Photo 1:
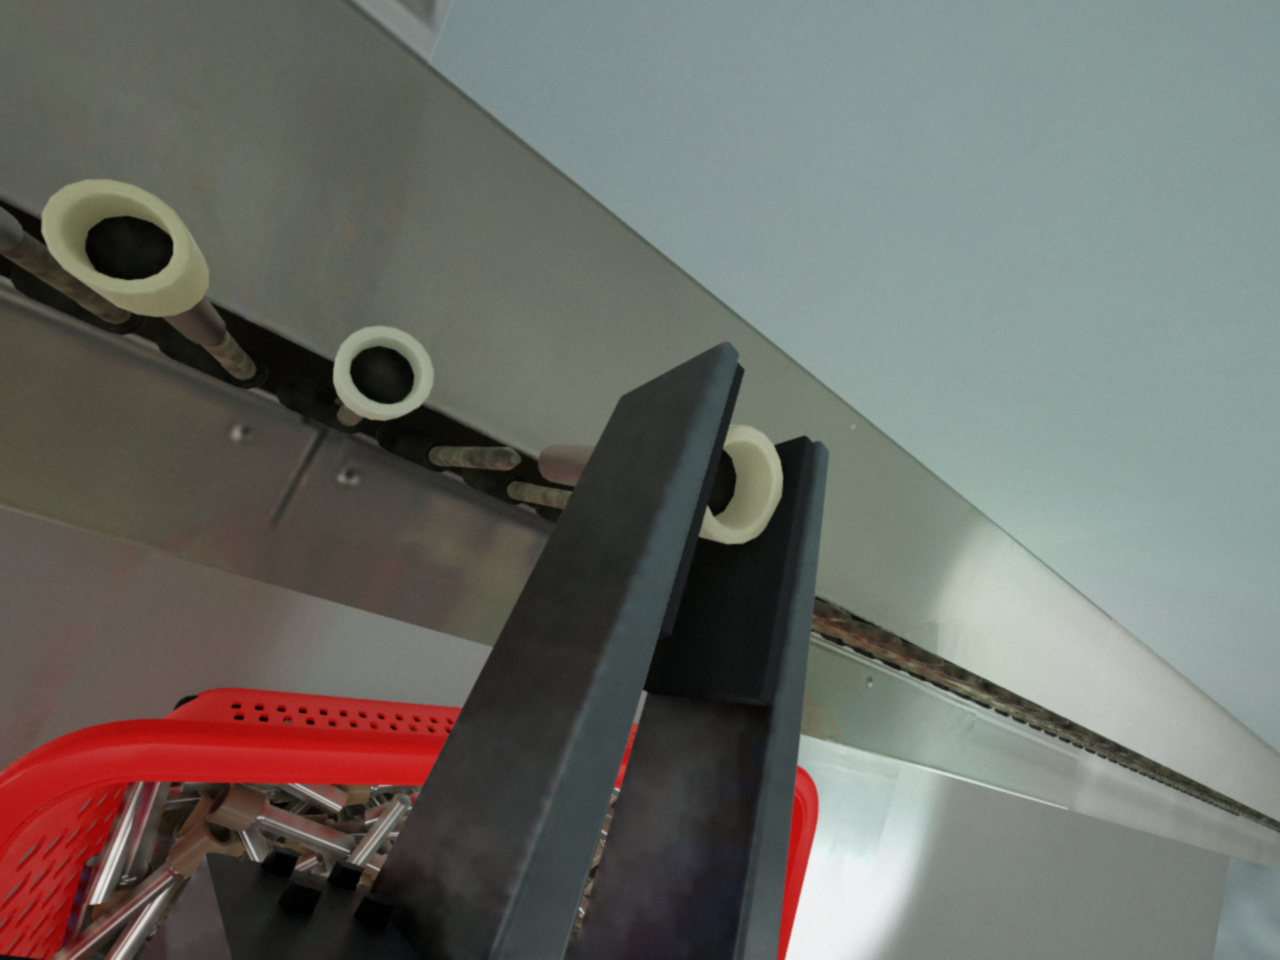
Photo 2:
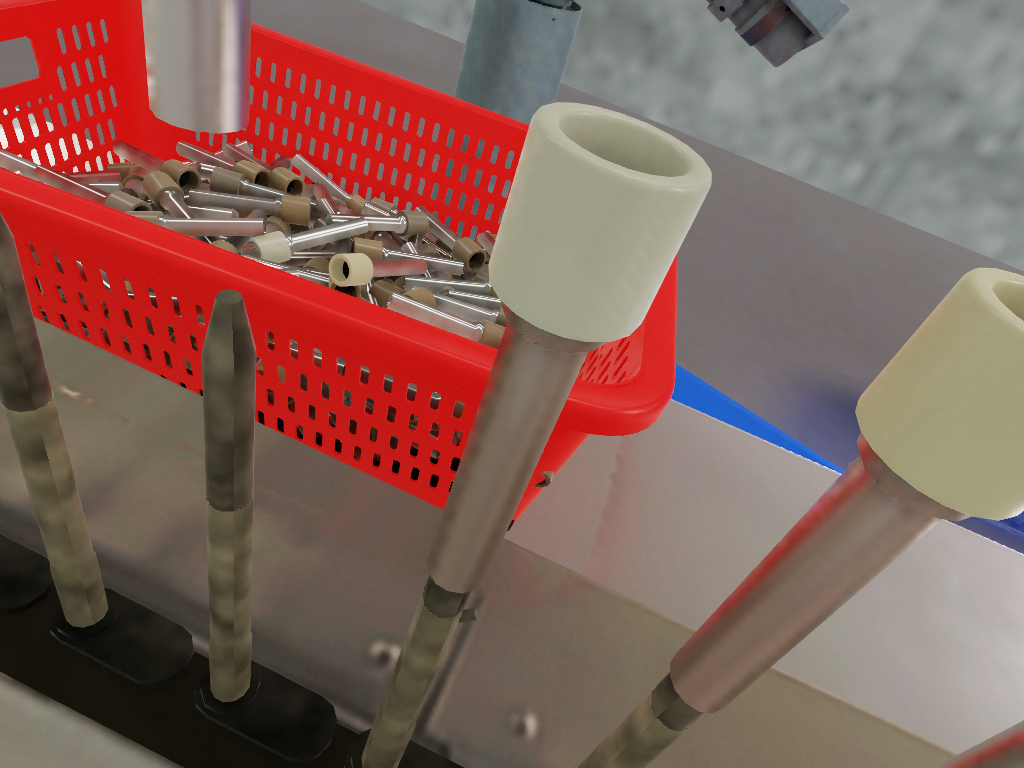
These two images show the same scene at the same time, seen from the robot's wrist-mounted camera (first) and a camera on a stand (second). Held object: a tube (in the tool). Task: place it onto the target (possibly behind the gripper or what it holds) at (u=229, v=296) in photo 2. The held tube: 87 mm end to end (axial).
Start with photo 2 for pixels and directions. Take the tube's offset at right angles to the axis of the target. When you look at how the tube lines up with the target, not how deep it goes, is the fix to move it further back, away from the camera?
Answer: No
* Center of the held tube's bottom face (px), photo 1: [556, 463]
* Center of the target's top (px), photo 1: [516, 459]
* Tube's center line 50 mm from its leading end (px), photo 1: [636, 472]
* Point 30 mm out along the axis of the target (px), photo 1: [546, 460]
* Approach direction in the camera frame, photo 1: [-0.51, -0.05, 0.86]
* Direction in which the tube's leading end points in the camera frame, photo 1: [-0.52, -0.07, 0.85]
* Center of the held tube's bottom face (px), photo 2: [201, 114]
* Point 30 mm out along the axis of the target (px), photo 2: [228, 115]
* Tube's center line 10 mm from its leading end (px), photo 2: [198, 34]
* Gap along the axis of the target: 29 mm
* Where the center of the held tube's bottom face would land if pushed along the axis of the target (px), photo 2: [206, 289]
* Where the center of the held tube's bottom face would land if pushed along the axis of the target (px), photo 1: [525, 461]
